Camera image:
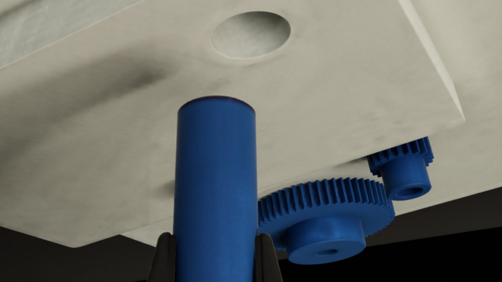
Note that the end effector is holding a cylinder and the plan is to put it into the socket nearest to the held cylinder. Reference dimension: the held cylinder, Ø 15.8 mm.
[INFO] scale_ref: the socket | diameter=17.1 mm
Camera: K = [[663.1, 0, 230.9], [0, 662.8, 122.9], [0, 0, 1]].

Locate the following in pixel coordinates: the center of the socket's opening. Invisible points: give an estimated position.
(250, 36)

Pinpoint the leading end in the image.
(216, 113)

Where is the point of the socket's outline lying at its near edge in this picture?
(248, 12)

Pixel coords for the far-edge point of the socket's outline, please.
(252, 58)

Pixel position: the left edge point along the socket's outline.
(211, 42)

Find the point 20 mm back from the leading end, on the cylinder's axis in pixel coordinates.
(215, 206)

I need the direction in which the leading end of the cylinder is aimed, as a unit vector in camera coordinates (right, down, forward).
[0.00, -0.89, 0.46]

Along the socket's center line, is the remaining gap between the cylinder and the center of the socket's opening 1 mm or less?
No

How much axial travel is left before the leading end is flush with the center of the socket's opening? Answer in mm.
17.9 mm

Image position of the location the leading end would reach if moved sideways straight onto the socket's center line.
(262, 108)

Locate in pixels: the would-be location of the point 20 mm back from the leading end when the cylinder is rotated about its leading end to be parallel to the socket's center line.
(228, 205)

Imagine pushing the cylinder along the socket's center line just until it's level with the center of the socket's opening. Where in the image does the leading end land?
(207, 40)

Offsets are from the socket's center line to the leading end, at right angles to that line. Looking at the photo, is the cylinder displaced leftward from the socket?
Yes

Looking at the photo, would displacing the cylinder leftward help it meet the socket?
No

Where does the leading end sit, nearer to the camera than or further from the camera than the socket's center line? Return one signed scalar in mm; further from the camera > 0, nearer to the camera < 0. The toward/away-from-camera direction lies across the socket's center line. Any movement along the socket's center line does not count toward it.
-0.9

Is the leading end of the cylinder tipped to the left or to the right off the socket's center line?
Right

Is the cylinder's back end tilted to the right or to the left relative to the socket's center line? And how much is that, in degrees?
7° left
